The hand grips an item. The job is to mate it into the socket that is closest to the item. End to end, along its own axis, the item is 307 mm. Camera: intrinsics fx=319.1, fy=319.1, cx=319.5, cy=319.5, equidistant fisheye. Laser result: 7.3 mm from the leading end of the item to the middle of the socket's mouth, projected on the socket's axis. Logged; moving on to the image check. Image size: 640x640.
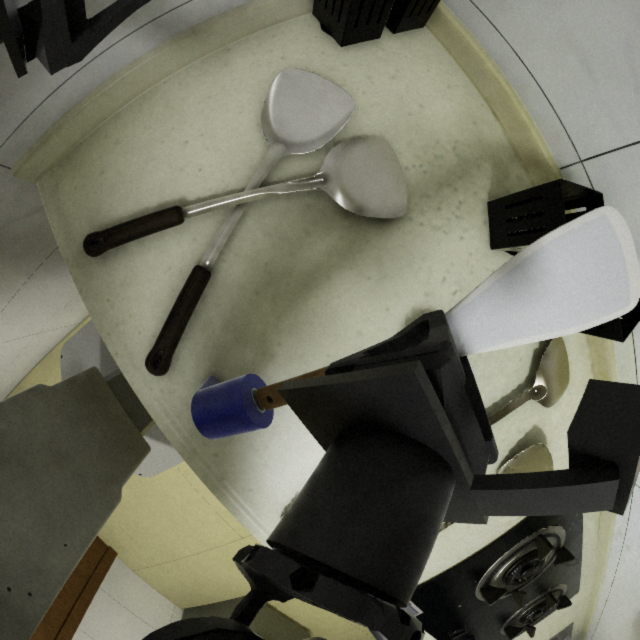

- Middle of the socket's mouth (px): (258, 400)
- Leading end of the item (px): (260, 400)
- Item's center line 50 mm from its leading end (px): (305, 386)
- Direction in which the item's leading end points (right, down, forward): [-0.81, 0.36, 0.47]
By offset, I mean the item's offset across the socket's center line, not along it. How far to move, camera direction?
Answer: 9.2 mm away from the camera.
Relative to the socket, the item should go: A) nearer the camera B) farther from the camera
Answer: B
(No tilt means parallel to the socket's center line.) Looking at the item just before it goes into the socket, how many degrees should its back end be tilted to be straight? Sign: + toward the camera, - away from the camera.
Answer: -13°
